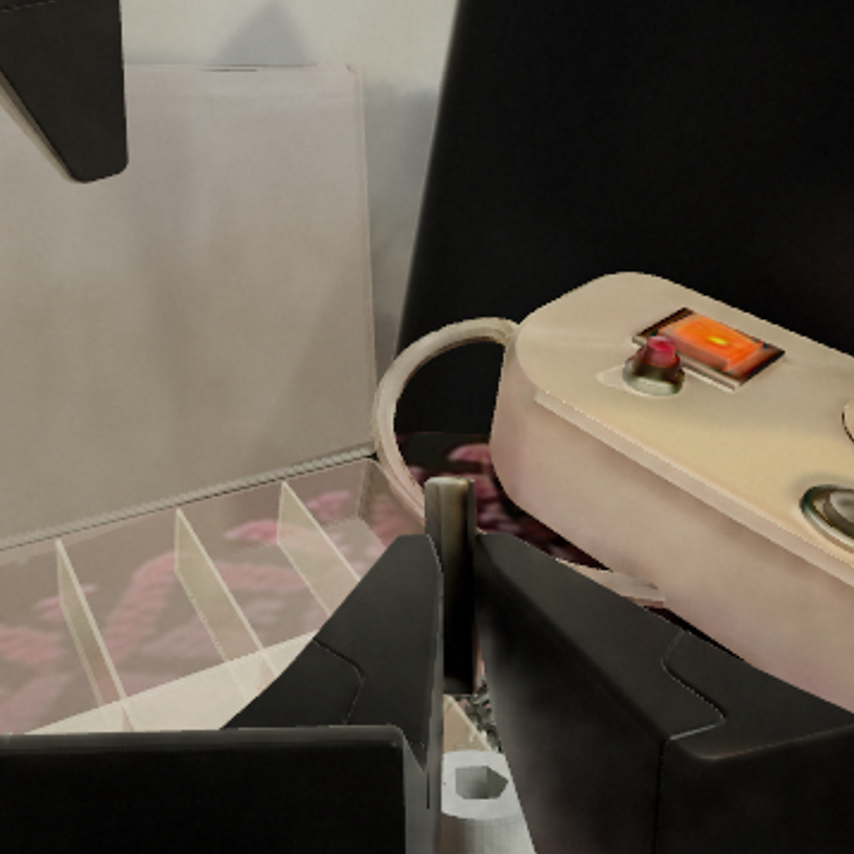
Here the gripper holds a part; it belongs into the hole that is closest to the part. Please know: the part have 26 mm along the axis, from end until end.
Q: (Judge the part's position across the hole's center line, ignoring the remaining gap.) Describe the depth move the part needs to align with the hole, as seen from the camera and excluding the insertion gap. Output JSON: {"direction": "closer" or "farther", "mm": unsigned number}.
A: {"direction": "closer", "mm": 1.6}
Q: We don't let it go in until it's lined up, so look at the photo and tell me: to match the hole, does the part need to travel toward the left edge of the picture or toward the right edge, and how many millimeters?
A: Toward the right edge, 2.0 mm
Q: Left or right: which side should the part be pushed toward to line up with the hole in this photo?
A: right
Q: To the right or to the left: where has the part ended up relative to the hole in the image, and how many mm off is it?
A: To the left, 2.0 mm
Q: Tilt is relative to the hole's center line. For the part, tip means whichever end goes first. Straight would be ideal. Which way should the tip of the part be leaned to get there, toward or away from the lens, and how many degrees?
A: Away from the lens, 5°
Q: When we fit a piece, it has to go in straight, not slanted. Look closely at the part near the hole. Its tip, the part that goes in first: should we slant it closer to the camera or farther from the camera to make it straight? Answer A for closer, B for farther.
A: B
